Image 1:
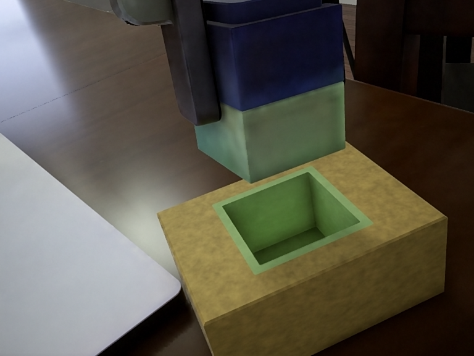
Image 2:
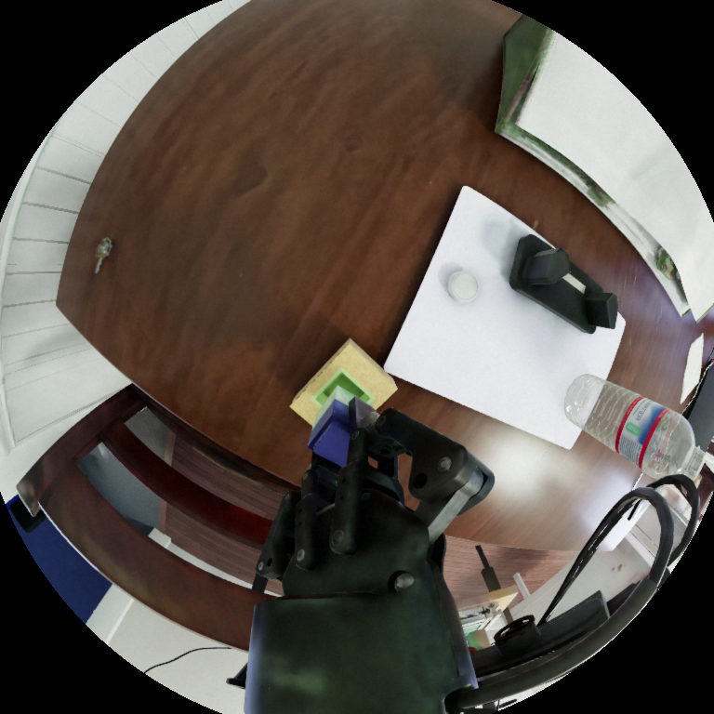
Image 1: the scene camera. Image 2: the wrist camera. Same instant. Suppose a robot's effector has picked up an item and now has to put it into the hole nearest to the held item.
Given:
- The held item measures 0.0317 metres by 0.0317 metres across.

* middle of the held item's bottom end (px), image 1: [268, 149]
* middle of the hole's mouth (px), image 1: [286, 213]
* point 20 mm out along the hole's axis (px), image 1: [277, 161]
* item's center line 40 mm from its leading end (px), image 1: [254, 7]
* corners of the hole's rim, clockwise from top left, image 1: [221, 206], [308, 171], [360, 222], [259, 265]
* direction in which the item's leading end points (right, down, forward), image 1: [0.12, 0.89, 0.44]
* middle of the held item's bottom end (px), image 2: [344, 410]
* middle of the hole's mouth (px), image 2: [342, 398]
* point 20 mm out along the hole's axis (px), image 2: [341, 408]
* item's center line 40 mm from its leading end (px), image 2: [340, 444]
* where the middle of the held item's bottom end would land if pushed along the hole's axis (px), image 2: [345, 399]
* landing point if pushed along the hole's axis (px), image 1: [280, 212]
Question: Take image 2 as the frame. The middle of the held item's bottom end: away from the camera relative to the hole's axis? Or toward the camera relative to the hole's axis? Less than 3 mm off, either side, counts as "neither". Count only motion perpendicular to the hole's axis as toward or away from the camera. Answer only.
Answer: neither
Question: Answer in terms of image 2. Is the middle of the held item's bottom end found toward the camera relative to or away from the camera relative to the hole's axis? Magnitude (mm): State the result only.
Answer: away, 0.1 mm
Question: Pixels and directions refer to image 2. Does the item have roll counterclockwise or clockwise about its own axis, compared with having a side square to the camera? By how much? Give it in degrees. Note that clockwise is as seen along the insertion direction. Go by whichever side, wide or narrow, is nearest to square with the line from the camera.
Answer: clockwise, 27°
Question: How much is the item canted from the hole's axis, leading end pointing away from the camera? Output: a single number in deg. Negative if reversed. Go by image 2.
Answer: -9
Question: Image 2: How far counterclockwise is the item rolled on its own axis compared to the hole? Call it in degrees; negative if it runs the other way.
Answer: 10
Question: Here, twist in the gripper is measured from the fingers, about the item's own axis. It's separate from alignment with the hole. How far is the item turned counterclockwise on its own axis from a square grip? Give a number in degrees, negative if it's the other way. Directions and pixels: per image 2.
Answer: 9
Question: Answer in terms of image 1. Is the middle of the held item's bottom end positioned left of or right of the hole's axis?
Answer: left
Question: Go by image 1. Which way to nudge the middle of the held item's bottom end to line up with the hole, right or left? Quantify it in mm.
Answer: right, 1.8 mm
